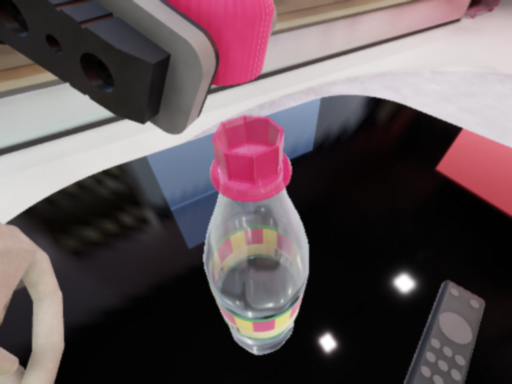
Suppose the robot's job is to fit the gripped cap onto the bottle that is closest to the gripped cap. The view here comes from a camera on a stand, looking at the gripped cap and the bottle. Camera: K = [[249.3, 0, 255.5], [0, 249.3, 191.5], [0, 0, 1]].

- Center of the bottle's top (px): x=248, y=133
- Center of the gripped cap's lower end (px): x=204, y=56
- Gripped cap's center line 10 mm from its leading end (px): x=205, y=9
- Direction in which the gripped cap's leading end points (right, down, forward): [-0.17, 0.65, 0.74]
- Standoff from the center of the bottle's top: 26.5 mm
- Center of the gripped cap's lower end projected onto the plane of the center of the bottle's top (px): x=219, y=141
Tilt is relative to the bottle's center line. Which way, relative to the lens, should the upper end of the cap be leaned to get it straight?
Away from the lens
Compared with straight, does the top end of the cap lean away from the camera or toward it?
toward
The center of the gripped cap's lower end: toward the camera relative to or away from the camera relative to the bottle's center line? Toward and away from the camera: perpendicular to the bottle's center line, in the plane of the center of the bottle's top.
Toward
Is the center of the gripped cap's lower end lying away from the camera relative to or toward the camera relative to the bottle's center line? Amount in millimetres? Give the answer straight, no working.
2.5 mm toward
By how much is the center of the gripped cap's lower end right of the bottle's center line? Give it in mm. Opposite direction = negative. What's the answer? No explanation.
-9.9
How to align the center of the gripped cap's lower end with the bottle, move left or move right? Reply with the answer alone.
Right
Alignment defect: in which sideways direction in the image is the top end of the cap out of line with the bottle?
Right
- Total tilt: 11.8 degrees
